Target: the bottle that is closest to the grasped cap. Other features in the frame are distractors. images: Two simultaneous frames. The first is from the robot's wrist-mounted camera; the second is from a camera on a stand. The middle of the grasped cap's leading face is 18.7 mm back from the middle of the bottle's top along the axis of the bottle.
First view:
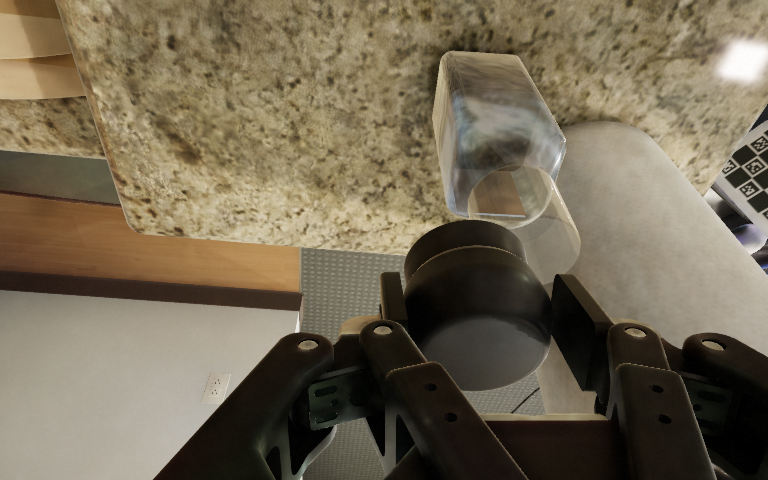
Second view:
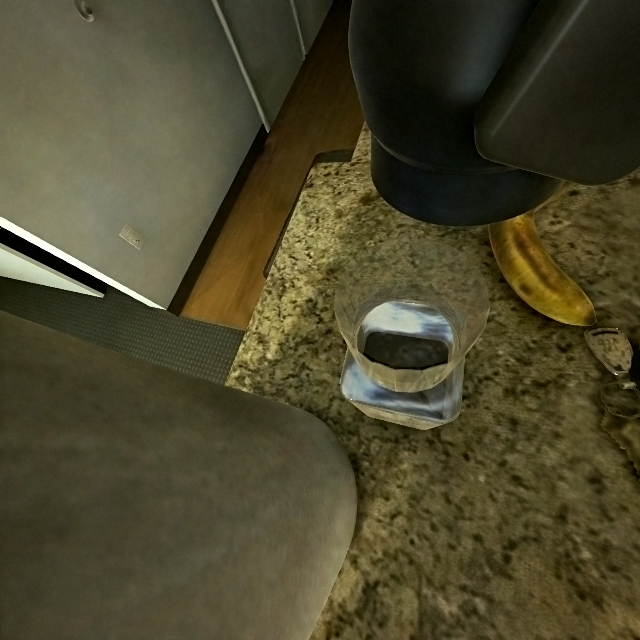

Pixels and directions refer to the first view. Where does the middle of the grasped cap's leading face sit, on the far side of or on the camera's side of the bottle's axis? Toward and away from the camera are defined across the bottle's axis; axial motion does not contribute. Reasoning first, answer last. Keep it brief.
The first view: leading end at (464, 267), bottle at (529, 256)
The second view: leading end at (462, 154), bottle at (405, 295)
Let g be the gap along the axis, d the offset away from the first view's camera, and s the offset to the right in the first view
s ≈ -26.8 mm
In the first view it looks -3.1 mm out along the axis: 0.72 g + 0.69 d + 0.06 s = -3.1
In the second view it looks 11.9 mm across the axis (right is positive): -0.95 d + 0.32 s = 11.9
Solving: g = 18.6 mm, d = -21.6 mm
Answer: Camera's side
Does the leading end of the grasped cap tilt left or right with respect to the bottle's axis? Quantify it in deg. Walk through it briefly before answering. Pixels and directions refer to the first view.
Leading end at (464, 267)
30 mm back along its center line: (475, 327)
If it were straight, that would be at (475, 328)
The difference has a component of 1.0 px right
At about 2.92 px/mm, that's 1.0 / 2.92 = 0.3 mm
Its back end leans asin(0.3 / 30) = 1° that way, so its leading end points left
Answer: 1° left
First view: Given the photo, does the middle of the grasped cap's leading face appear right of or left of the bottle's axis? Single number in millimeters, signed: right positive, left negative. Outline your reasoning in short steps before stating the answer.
Leading end at (464, 267), bottle at (529, 256)
Gap along the axis ≈ 18.7 mm
Pushed straight on, it lands at (458, 236)
Its miss has a component of 63.6 px left
Scale that way ≈ 2.38 px/mm
Offset = 63.6 / 2.38 = 26.7 mm
Answer: -26.7
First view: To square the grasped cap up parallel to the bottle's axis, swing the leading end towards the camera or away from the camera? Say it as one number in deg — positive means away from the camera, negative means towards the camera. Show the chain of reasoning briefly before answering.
If it were straight, the grasped cap would be seen about 45° from end-on
It's seen about 44° from end-on
Its back end leans 45 - 44 = 1° towards the camera, so its leading end points away from the camera
Answer: -1
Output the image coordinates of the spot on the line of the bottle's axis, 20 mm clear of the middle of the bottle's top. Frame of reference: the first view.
(541, 289)
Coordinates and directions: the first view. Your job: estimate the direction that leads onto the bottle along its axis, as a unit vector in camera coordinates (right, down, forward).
[0.00, -0.66, 0.75]
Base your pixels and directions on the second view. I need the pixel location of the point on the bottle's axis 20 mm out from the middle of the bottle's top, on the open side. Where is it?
(408, 254)
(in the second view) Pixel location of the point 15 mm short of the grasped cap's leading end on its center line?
(479, 89)
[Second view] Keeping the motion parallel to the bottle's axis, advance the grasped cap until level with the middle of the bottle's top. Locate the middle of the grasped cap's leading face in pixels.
(450, 208)
